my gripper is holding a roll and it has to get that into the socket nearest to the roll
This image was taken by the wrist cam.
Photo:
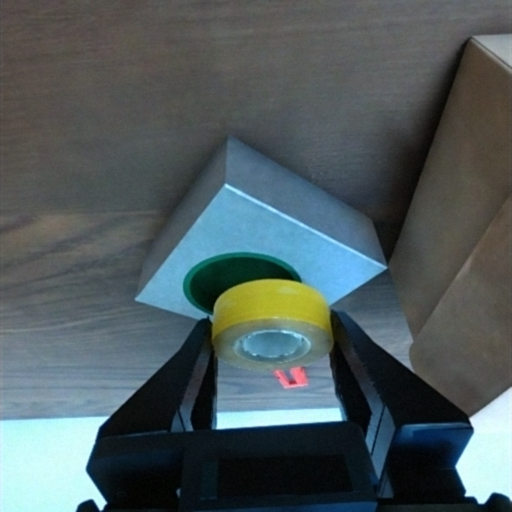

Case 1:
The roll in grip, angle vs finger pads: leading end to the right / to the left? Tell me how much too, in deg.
0 degrees
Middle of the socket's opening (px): [243, 290]
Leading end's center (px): [270, 311]
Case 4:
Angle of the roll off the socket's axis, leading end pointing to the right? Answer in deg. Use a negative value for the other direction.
1
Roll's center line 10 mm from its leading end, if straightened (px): [271, 329]
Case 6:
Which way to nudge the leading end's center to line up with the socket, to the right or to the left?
Left
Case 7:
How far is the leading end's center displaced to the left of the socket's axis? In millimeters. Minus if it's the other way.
-13.7
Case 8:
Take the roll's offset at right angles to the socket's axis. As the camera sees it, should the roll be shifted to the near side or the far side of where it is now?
the far side
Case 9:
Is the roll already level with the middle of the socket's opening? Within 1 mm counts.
No
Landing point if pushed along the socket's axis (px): [269, 283]
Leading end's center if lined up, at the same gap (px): [243, 318]
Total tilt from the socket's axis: 2 degrees
